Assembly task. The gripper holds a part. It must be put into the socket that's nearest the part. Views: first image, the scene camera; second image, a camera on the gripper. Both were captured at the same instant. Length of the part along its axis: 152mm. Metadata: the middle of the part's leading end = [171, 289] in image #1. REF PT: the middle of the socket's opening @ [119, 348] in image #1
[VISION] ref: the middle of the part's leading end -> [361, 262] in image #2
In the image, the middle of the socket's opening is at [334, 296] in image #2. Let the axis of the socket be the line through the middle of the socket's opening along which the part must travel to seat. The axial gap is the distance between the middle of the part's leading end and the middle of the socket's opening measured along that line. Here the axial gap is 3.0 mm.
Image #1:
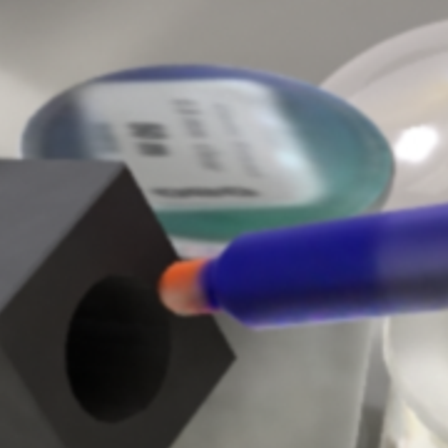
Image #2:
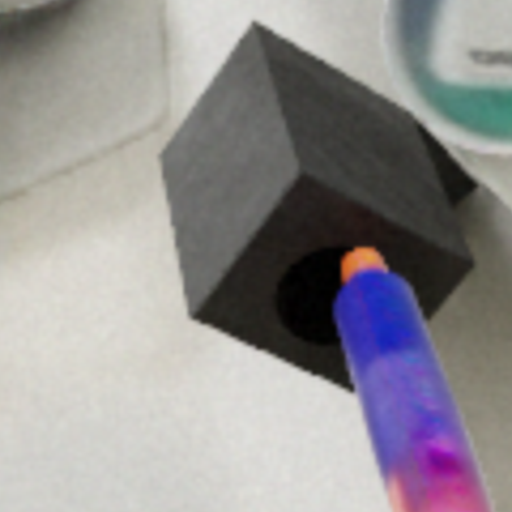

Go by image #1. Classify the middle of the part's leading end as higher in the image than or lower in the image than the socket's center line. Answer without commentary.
Higher

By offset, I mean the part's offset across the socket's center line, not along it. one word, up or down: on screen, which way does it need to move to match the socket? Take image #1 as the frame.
down

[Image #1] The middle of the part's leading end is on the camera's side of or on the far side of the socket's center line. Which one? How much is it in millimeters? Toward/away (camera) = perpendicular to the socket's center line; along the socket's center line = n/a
Far side, 3.8 mm

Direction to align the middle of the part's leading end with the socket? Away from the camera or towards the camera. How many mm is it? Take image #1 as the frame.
Towards, 3.8 mm
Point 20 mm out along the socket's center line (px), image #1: [263, 364]
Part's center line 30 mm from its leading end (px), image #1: [396, 264]
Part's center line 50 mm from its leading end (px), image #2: [436, 481]
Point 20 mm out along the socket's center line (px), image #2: [362, 391]
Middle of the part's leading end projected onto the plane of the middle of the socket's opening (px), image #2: [356, 249]
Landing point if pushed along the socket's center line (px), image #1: [150, 288]

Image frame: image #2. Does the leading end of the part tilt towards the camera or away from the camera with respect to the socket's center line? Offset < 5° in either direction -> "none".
Away
